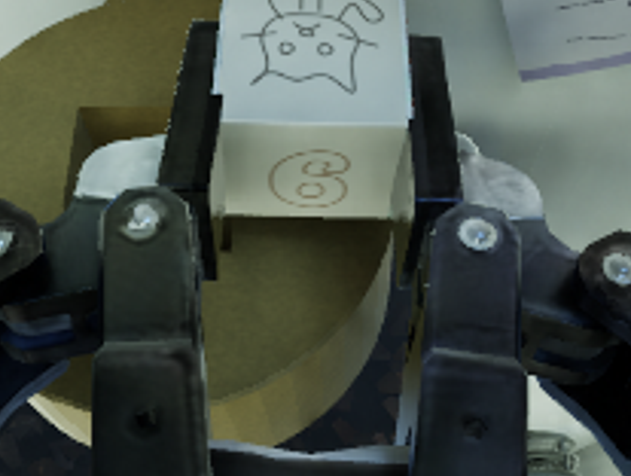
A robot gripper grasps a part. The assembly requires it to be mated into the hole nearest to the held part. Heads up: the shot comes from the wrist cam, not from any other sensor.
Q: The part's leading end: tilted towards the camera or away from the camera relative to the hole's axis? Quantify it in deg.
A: 2 deg away
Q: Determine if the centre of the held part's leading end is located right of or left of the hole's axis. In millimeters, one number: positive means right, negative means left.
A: 30.8
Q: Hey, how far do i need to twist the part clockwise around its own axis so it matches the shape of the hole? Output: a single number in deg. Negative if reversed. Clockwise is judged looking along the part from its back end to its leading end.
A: -2
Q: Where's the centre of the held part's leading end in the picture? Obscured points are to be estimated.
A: (307, 145)
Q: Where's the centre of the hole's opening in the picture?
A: (148, 175)
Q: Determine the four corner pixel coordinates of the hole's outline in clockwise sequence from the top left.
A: (77, 107), (235, 104), (231, 252), (56, 251)
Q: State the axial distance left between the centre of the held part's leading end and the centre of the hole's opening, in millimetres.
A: 12.4
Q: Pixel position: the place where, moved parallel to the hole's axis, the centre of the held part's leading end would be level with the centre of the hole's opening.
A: (310, 180)
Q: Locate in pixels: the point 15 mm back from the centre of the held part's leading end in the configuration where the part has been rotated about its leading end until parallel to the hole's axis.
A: (304, 97)
